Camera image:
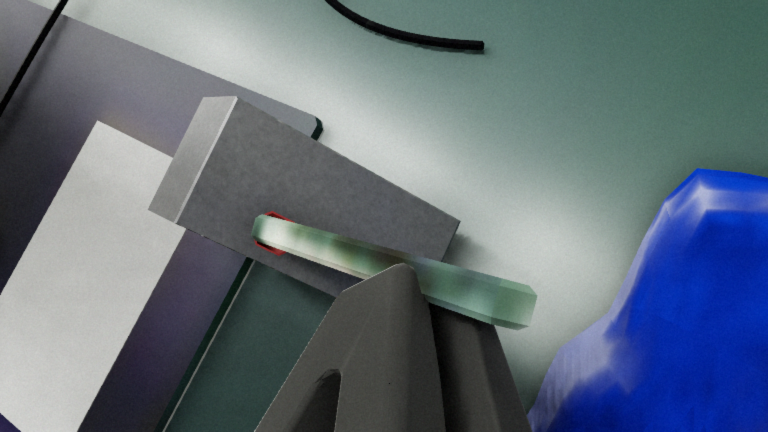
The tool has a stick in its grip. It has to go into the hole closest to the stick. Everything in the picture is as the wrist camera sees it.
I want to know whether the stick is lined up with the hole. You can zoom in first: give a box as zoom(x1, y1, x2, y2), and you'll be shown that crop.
zoom(170, 110, 350, 290)
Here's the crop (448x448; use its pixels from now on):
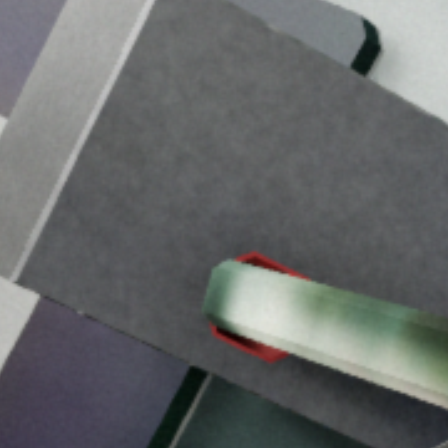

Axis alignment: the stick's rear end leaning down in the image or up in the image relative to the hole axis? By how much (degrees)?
1° up

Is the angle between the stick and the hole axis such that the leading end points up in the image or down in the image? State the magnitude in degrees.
1° down

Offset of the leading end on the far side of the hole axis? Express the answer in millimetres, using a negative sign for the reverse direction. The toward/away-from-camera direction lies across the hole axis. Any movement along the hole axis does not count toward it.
-5

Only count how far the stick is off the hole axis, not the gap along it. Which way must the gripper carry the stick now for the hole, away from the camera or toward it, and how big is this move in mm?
Away from the camera, 5 mm.

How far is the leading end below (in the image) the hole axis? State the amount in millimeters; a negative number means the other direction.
0

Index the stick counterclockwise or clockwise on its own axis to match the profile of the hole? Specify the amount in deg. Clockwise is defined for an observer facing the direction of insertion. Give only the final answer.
11° clockwise

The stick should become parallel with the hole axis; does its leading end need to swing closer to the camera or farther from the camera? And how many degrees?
0°
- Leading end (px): (239, 296)
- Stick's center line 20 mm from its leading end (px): (342, 328)
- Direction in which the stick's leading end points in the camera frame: [-0.46, -0.09, 0.88]
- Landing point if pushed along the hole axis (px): (206, 284)
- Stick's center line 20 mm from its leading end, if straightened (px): (339, 334)
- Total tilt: 1°
